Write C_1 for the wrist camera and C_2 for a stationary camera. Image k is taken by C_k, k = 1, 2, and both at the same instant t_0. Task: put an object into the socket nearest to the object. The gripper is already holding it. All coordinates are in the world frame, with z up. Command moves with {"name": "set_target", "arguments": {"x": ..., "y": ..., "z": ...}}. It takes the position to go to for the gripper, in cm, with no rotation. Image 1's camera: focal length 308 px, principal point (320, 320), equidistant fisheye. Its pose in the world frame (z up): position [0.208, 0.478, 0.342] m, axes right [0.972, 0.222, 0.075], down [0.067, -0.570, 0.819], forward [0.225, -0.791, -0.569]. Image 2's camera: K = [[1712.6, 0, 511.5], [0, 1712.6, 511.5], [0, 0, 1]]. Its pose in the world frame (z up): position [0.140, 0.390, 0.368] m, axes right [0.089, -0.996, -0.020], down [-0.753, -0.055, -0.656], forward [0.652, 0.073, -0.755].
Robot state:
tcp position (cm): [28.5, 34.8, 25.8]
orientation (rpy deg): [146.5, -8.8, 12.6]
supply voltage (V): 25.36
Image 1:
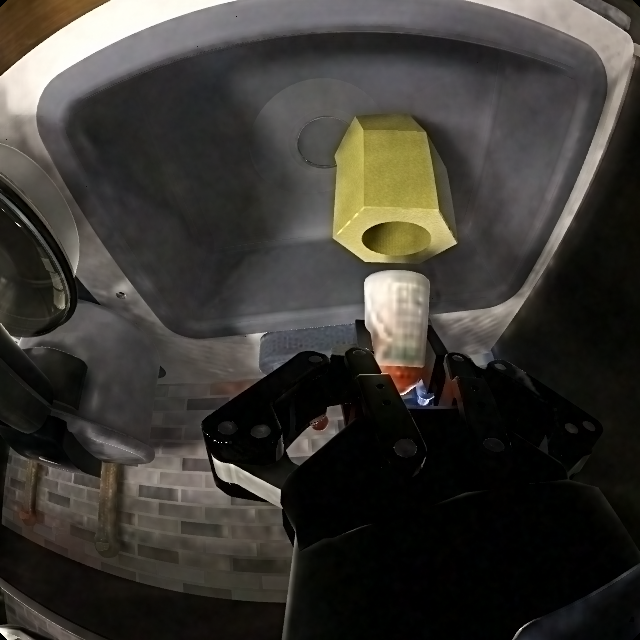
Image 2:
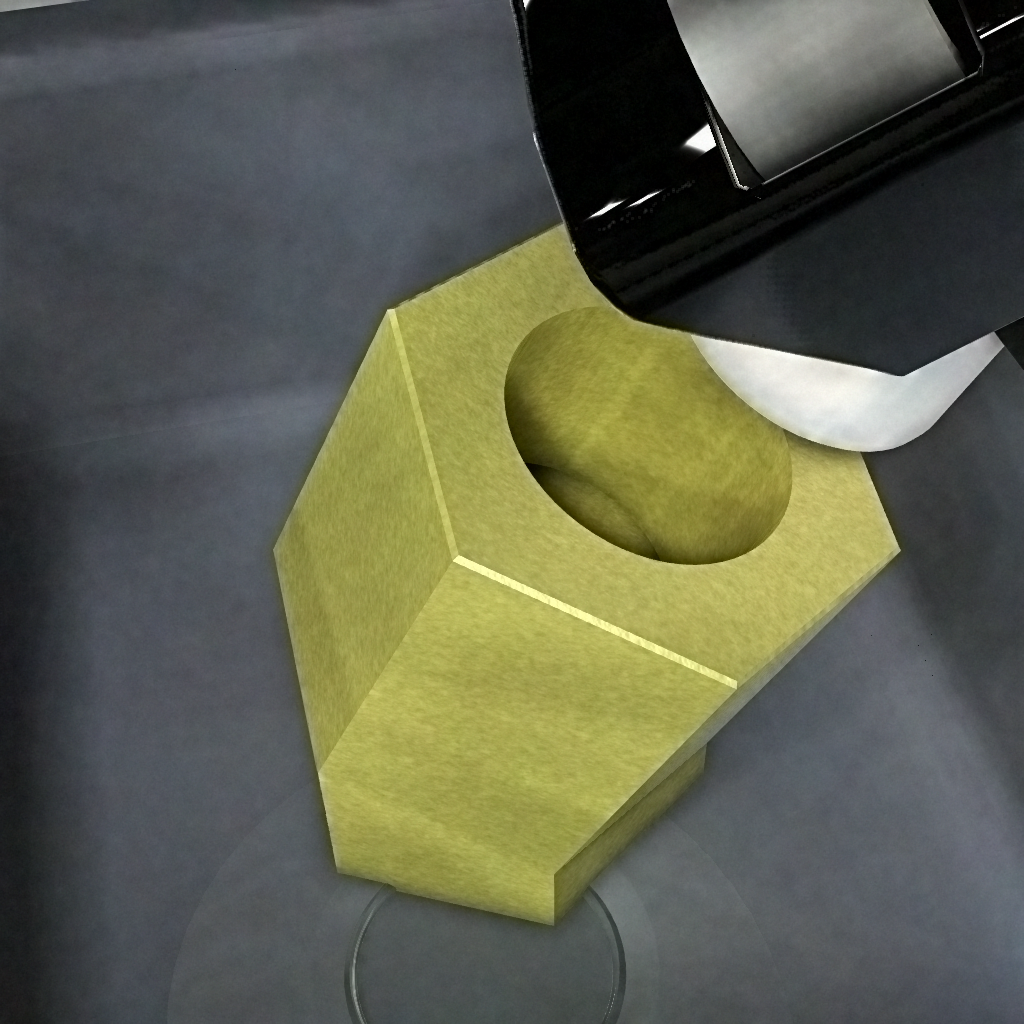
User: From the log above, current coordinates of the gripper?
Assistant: [28.5, 34.8, 25.8]
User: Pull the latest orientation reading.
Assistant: [146.5, -8.8, 12.6]
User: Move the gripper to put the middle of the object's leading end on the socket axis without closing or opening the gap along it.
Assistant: {"name": "set_target", "arguments": {"x": 28.0, "y": 35.7, "z": 26.1}}
